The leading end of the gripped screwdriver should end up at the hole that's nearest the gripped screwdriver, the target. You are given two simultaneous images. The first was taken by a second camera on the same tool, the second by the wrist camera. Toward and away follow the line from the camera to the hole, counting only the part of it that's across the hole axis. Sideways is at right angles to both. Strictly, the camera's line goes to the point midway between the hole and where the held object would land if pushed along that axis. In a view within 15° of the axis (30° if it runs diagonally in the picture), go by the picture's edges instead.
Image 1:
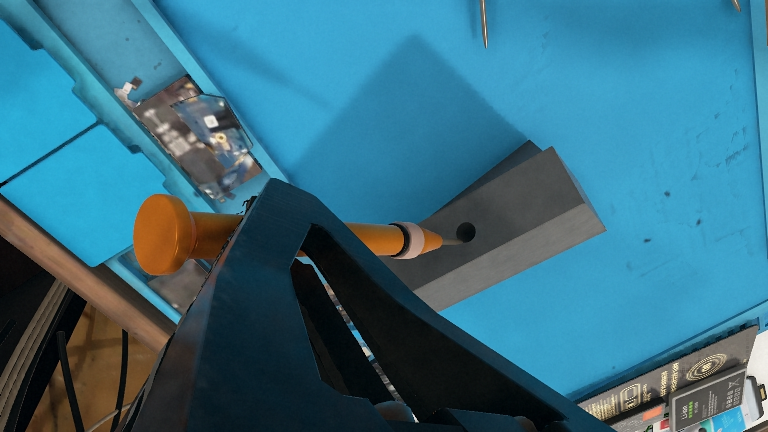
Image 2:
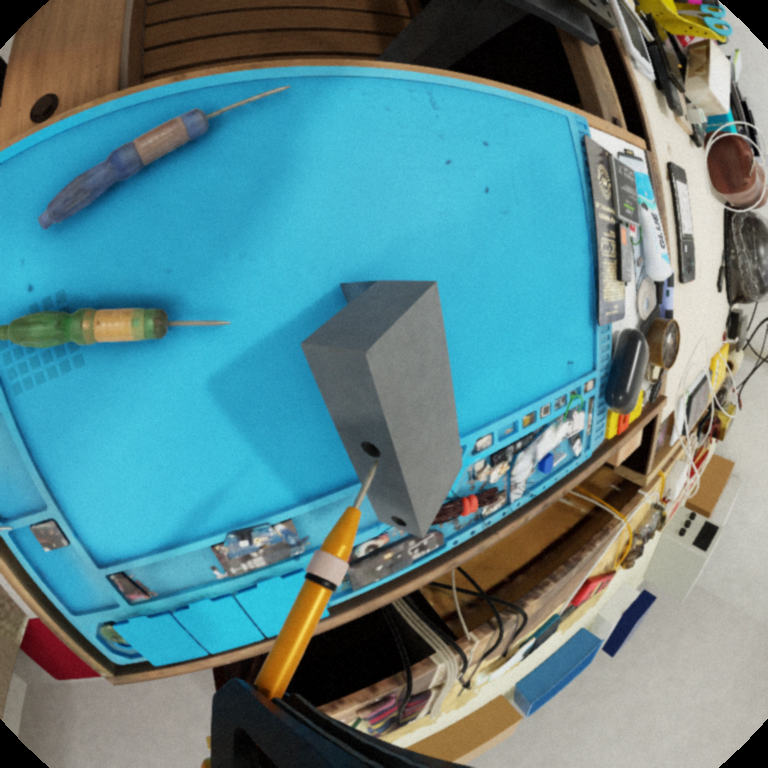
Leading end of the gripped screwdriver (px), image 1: [462, 241]
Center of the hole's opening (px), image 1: [465, 232]
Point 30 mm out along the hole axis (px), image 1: [425, 212]
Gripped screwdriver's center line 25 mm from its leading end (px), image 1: [425, 240]
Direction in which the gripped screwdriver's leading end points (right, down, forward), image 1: [0.58, 0.05, 0.82]
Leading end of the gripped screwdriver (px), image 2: [377, 460]
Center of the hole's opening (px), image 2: [370, 449]
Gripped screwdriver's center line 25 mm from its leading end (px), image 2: [345, 530]
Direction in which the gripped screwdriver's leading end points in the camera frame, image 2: [0.36, -0.71, 0.61]
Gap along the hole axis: 1.8 mm
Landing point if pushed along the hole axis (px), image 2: [380, 456]
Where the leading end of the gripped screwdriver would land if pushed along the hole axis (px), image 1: [464, 242]

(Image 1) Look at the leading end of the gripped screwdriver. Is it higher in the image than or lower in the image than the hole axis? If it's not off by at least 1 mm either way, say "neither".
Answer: Lower

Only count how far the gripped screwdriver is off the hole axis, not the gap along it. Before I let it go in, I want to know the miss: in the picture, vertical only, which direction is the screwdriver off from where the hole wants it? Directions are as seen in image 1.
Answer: Down

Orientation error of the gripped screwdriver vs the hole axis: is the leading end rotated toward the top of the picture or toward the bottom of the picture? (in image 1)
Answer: Up

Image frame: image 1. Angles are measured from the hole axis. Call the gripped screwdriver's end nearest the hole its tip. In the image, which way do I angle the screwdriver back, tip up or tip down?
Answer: Tip down
